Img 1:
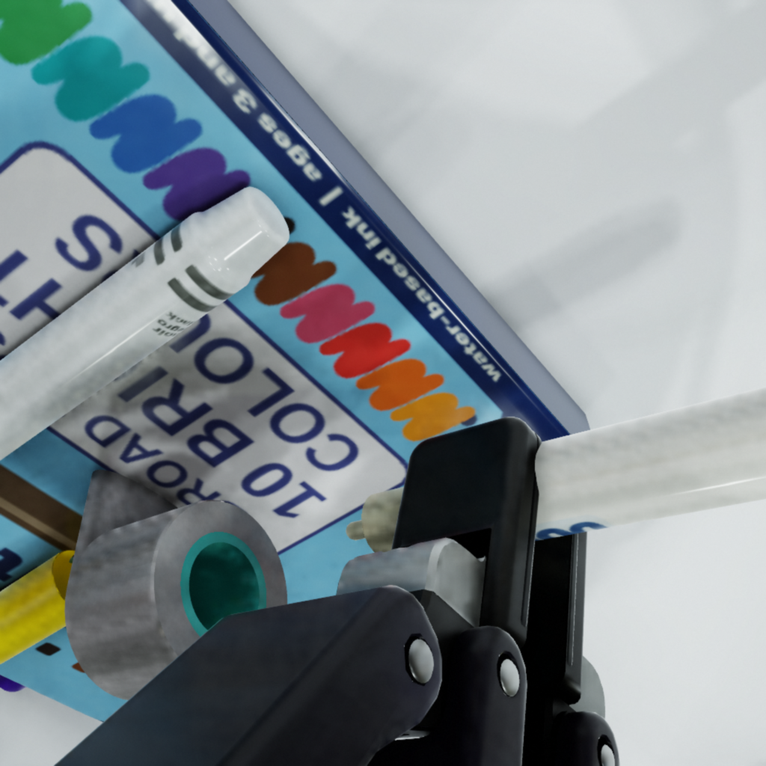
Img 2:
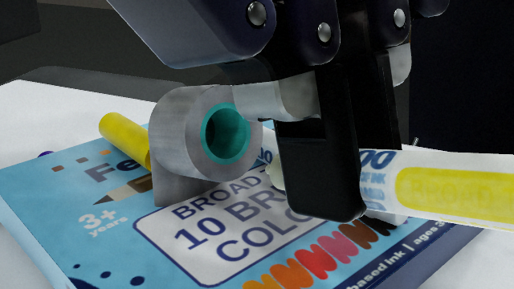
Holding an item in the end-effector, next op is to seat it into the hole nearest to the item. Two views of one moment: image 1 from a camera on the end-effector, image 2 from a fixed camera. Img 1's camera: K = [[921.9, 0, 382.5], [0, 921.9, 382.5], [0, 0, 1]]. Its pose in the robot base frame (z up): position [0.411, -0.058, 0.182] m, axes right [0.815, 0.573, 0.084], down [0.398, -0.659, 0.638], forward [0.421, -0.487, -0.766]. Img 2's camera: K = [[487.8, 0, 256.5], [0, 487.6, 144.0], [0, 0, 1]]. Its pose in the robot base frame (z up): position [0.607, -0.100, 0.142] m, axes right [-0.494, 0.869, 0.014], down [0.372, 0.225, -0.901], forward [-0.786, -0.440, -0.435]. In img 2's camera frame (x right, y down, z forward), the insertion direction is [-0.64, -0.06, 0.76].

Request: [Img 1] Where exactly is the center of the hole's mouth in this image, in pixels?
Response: x=225, y=589
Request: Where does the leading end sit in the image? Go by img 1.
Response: x=347, y=532
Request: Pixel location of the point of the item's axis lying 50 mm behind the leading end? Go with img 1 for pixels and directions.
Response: x=599, y=478
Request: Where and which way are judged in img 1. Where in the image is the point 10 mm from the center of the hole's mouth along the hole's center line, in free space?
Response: x=263, y=580
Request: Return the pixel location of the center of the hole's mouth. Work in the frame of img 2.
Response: x=226, y=133
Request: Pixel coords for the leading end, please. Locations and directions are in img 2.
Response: x=267, y=169
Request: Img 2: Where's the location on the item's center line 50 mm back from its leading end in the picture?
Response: x=404, y=182
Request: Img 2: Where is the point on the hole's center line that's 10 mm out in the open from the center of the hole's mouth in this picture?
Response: x=244, y=134
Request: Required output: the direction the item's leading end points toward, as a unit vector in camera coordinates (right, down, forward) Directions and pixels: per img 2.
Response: [-0.63, -0.02, 0.78]
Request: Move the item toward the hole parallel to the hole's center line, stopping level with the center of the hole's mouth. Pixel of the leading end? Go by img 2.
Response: x=221, y=162
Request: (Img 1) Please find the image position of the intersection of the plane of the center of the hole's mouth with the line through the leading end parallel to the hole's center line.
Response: x=253, y=557
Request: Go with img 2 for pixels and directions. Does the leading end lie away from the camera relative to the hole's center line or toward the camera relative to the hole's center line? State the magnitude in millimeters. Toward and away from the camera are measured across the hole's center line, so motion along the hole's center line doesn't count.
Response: toward, 0.7 mm
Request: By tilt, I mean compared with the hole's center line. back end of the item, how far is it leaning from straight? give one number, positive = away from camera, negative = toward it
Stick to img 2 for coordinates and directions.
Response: -2°
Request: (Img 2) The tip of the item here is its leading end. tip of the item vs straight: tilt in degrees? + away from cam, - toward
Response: +2°
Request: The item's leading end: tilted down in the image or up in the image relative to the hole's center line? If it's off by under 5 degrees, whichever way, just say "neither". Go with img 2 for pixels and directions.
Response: neither
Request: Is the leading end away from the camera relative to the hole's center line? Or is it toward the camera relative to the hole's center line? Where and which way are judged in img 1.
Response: away
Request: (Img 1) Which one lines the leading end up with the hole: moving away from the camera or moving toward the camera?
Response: toward
